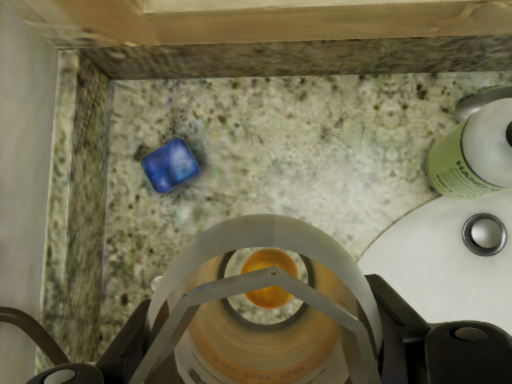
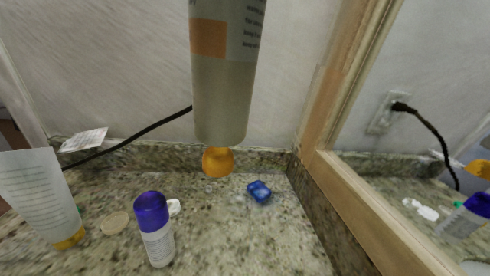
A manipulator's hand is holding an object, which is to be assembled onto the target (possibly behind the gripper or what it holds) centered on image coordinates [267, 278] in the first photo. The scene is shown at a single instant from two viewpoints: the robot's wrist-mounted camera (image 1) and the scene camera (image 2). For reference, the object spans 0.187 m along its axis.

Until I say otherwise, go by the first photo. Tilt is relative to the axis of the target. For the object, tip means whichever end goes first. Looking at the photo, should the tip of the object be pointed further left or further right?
It should be pointed further right.
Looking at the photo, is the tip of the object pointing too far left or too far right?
It's pointing too far left.
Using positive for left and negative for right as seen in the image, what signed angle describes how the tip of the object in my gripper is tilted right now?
3°
